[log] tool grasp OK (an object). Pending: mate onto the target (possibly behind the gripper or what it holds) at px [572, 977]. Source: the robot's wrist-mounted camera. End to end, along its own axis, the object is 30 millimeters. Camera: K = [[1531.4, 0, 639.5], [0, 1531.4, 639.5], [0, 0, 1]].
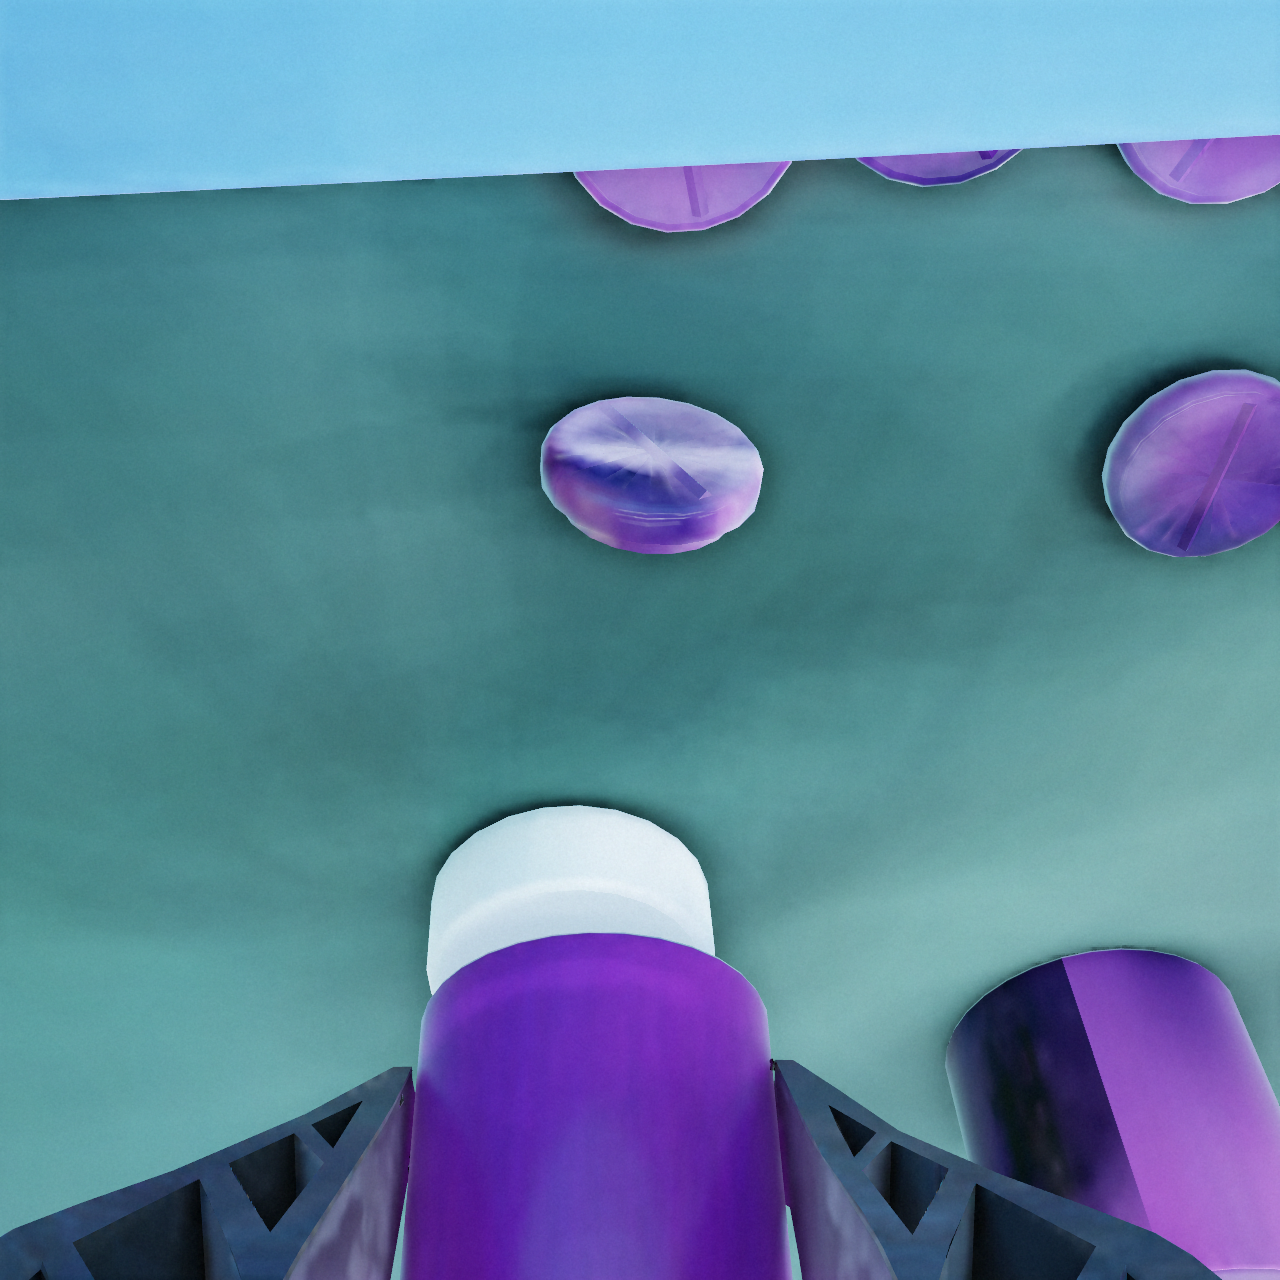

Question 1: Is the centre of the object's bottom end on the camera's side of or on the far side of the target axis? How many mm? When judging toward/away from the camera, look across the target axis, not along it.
Far side, 3.0 mm

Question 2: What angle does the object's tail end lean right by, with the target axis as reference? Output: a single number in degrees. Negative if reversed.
-1.3

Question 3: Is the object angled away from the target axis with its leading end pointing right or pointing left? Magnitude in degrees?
Right, 1.3 degrees

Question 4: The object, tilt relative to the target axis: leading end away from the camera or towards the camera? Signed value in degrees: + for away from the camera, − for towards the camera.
-6.0

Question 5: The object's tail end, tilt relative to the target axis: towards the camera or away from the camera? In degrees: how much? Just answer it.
Away, 6.0 degrees

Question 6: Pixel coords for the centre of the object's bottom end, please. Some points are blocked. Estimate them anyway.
(595, 1028)

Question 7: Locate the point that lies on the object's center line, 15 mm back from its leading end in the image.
(596, 1212)

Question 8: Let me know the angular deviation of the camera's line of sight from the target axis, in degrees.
51.5 degrees

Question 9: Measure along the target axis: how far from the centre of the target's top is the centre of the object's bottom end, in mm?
2.7 mm

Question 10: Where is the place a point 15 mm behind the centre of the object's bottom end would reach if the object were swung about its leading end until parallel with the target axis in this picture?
(601, 1201)

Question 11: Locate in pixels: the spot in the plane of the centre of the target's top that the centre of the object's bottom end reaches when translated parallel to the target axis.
(594, 1000)
